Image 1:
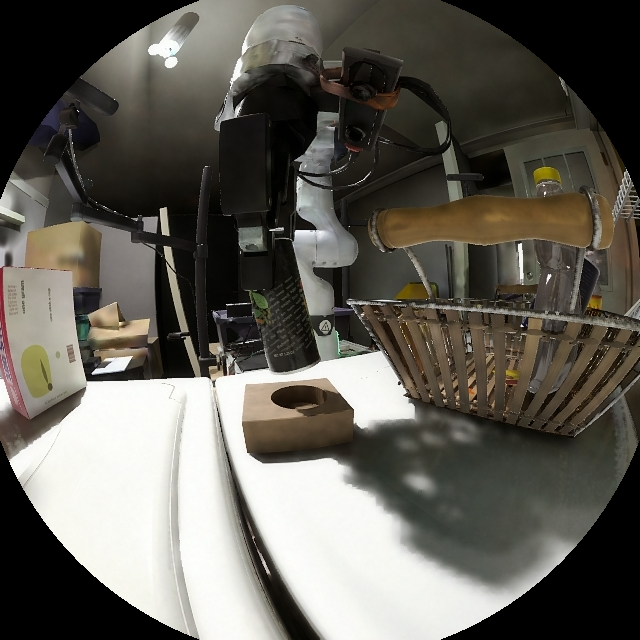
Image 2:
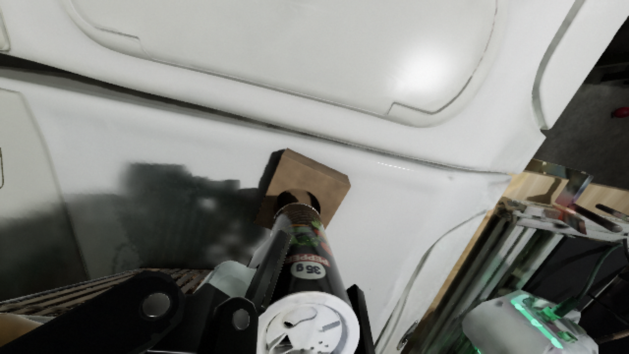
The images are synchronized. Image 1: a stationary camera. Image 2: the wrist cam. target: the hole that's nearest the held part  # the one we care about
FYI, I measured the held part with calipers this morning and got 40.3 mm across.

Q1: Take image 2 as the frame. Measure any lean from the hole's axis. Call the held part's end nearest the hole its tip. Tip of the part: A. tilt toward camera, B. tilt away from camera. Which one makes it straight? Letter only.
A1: A

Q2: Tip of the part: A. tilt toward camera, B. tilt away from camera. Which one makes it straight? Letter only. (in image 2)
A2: A

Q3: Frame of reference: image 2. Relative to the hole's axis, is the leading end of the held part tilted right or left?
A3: Left

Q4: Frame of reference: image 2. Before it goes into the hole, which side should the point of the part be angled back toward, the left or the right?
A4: It should be angled back toward the right.
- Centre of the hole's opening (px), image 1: [299, 395]
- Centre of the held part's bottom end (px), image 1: [295, 365]
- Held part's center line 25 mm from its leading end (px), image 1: [286, 333]
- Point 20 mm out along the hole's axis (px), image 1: [298, 372]
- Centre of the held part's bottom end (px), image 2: [297, 225]
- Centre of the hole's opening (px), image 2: [296, 210]
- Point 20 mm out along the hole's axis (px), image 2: [294, 222]
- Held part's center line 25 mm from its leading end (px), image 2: [298, 241]
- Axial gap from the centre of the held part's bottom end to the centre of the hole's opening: 24.6 mm
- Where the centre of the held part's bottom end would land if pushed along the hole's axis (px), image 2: [300, 209]
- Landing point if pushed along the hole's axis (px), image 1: [296, 394]

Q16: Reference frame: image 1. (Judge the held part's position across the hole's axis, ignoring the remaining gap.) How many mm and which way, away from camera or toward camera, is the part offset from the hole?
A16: 2.7 mm away from the camera.
